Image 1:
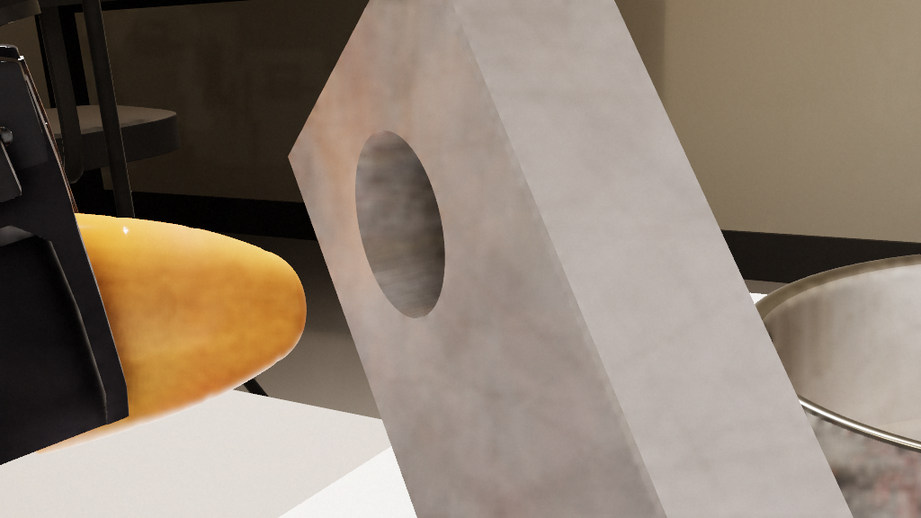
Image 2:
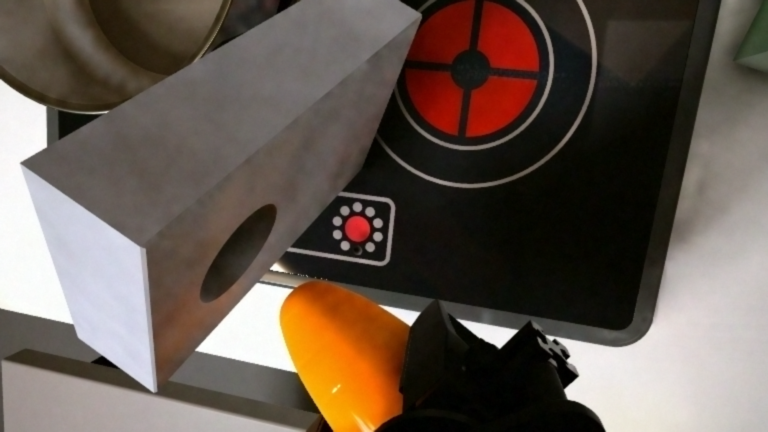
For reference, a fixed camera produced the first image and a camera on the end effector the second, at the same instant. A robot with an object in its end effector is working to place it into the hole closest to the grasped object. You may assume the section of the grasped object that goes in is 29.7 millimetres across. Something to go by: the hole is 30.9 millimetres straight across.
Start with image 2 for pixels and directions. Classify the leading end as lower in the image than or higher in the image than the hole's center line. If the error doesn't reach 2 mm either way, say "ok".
ok
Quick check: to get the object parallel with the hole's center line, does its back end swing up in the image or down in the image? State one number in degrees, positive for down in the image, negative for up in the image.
-11
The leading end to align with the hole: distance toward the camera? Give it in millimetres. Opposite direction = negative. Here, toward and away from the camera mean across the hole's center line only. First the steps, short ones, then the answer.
Image 2: leading end at (291, 292), hole at (240, 253)
Image 1: leading end at (304, 302), hole at (397, 225)
Let g be the gap along the axis, d the offset away from image 2's camera, and s the offset downward in image 2
s ≈ 0.9 mm
In image 2 it looks 17.9 mm out along the axis: 0.96 g + 0.28 d = 17.9
In image 1 it looks 9.2 mm across the axis (down is positive): 0.75 d - 0.66 s = 9.2
Solving: g = 14.8 mm, d = 13.1 mm
Answer: 13.1
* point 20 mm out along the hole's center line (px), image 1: (281, 249)
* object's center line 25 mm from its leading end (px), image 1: (146, 319)
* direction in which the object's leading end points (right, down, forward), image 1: [0.94, -0.09, 0.33]
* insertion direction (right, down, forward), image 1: [0.86, -0.20, 0.47]
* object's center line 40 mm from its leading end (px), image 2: (392, 395)
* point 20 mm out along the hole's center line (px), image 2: (302, 295)
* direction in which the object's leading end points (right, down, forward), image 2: [-0.71, -0.69, 0.13]
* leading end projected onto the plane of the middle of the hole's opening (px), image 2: (249, 263)
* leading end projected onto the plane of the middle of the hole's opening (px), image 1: (385, 283)
